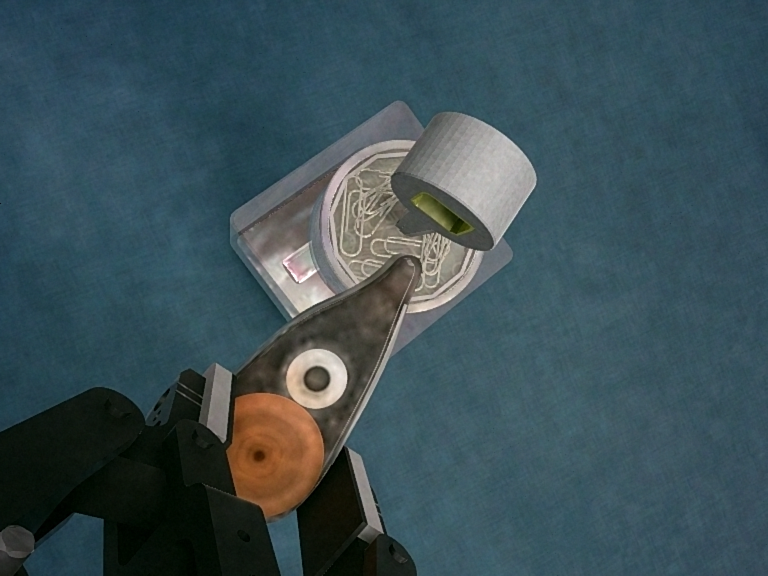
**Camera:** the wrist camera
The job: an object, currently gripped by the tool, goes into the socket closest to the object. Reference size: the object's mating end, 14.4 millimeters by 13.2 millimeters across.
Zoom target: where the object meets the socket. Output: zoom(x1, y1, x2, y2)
zoom(260, 130, 570, 440)
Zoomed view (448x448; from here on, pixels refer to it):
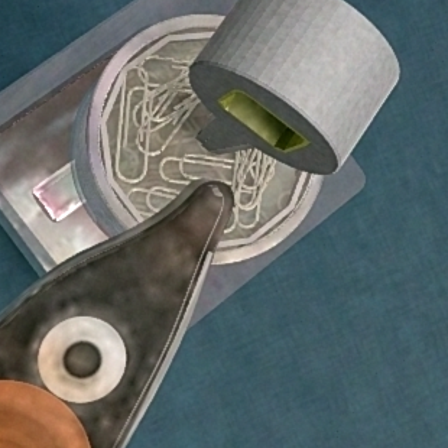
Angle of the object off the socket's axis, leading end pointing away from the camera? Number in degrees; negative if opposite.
-8
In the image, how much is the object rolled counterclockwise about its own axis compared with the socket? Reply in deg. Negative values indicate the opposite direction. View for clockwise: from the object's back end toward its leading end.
-3
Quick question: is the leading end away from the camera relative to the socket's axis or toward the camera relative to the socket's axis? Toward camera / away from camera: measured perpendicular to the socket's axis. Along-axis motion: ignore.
away
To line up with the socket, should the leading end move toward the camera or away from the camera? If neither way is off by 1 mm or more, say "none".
toward
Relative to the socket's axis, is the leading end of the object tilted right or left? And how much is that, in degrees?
right, 4°
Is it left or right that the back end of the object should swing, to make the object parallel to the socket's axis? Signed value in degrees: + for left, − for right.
-4
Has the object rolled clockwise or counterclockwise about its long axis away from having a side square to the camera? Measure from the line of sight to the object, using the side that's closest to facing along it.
clockwise
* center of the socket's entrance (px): (261, 122)
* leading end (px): (222, 182)
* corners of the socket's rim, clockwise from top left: (218, 103), (240, 89), (307, 141), (280, 151)
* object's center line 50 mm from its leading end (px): (64, 382)
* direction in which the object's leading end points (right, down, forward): [0.62, -0.78, 0.03]
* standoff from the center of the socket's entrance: 14.1 mm
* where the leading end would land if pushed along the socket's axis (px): (261, 126)
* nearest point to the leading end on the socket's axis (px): (222, 179)
